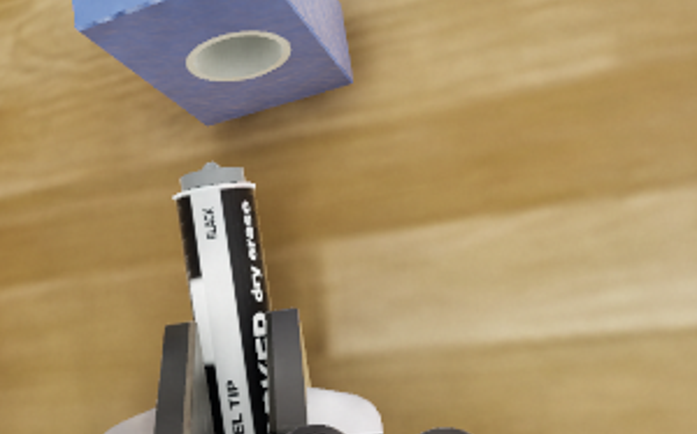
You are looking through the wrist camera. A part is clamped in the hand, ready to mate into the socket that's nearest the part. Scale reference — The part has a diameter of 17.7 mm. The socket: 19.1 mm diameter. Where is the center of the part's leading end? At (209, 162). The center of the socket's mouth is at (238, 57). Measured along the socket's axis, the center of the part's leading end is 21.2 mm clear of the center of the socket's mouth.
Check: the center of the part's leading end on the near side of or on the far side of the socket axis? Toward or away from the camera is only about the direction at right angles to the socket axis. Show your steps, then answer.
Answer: Leading end at (209, 162), socket at (238, 57)
Gap along the axis ≈ 21.2 mm
Pushed straight in, it lands at (198, 71)
Its miss has a component of 7.6 px to the far side
Scale that way ≈ 2.08 px/mm
Offset = 7.6 / 2.08 = 3.7 mm
Answer: far side
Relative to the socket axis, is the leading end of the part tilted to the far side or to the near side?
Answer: near side
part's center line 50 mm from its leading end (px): (243, 394)
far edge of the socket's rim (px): (240, 76)
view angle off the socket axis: 64 degrees
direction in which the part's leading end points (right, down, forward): [-0.14, -0.99, 0.03]
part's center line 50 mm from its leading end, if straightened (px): (239, 394)
